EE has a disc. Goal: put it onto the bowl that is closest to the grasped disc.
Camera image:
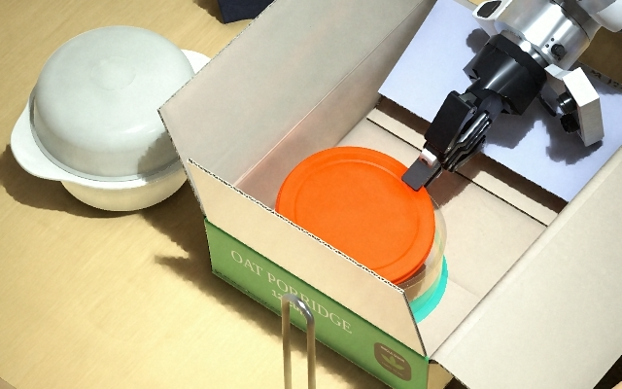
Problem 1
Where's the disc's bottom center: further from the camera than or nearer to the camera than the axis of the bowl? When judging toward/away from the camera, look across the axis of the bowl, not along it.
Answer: nearer
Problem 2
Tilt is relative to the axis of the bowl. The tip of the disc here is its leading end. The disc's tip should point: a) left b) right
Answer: b
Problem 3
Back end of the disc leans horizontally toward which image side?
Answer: Right
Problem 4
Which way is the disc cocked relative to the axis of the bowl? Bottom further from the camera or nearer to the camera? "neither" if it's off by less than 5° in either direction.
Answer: further
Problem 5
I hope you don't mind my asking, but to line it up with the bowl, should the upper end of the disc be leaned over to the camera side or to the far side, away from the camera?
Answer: Far side
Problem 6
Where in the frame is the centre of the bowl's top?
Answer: (371, 231)
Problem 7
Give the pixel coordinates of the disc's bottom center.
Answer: (355, 219)
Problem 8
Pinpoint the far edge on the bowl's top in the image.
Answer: (371, 172)
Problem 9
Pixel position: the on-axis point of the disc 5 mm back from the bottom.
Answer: (356, 216)
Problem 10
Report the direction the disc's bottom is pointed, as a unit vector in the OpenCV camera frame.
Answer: [-0.16, 0.49, 0.86]
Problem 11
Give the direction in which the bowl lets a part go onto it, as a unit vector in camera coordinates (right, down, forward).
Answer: [0.02, 0.61, 0.80]
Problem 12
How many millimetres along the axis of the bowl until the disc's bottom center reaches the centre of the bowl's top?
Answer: 28.4 mm
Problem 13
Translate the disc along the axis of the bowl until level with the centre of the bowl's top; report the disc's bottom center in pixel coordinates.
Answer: (355, 236)
